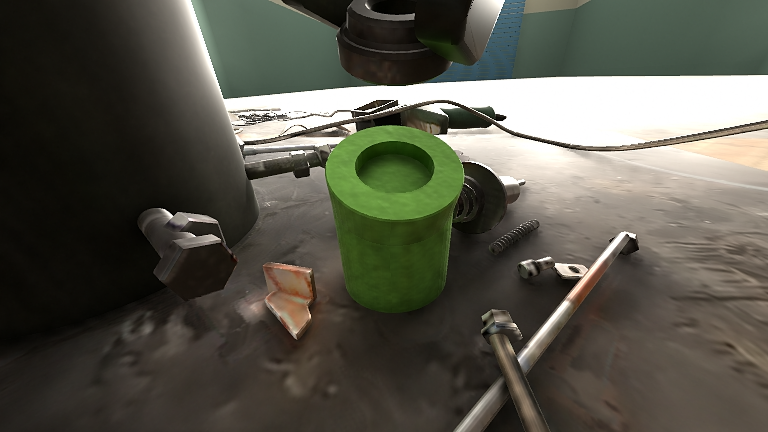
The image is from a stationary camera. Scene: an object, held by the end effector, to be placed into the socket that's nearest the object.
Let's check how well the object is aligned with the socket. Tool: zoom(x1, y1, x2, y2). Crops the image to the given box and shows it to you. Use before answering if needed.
zoom(170, 0, 450, 280)
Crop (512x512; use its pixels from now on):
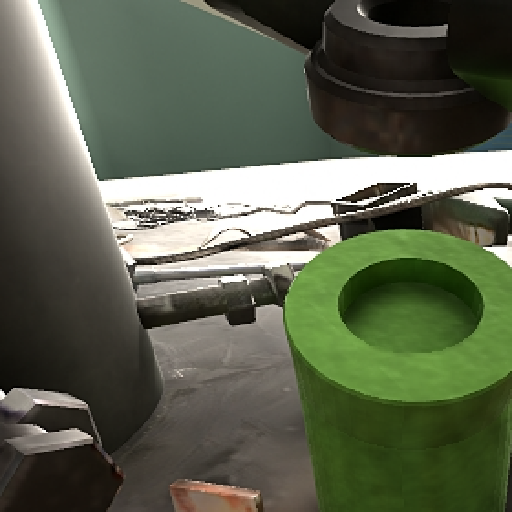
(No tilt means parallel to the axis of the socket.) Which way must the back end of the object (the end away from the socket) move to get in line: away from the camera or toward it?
Away from the camera
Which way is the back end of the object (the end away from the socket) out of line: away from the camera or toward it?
Toward it
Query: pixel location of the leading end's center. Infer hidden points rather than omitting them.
(413, 108)
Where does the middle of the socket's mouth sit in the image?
(411, 301)
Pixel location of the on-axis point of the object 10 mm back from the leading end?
(416, 6)
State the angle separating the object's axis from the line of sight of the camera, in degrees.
66.8
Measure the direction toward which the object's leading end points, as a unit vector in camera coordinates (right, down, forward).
[0.01, 0.56, 0.83]
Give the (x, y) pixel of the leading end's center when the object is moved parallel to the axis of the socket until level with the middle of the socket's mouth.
(402, 298)
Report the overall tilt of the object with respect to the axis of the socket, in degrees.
3.2
